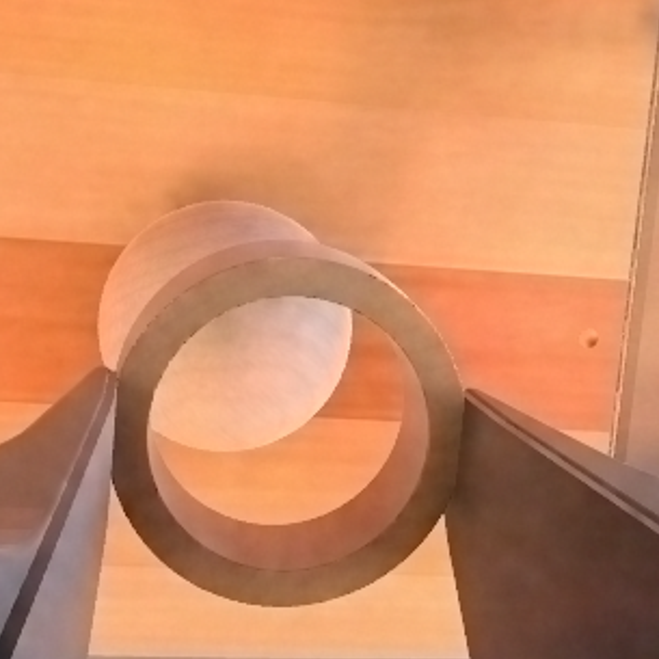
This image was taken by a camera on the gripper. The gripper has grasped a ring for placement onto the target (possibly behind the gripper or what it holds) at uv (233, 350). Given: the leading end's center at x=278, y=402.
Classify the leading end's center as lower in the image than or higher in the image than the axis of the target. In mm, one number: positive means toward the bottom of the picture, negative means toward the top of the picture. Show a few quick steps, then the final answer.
Leading end at x=278, y=402, target at x=233, y=350
Gap along the axis ≈ 29.6 mm
Pushed straight on, it lands at x=258, y=352
Its miss has a component of 2.6 px toward the bottom of the picture
Scale that way ≈ 6.64 px/mm
Offset = 2.6 / 6.64 = 0.4 mm
=> 0.4
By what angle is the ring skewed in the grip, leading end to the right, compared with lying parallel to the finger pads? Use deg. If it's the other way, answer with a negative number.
0
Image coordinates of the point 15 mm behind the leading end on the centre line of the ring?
x=289, y=434
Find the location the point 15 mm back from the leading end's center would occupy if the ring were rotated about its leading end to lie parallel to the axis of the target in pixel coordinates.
x=290, y=434
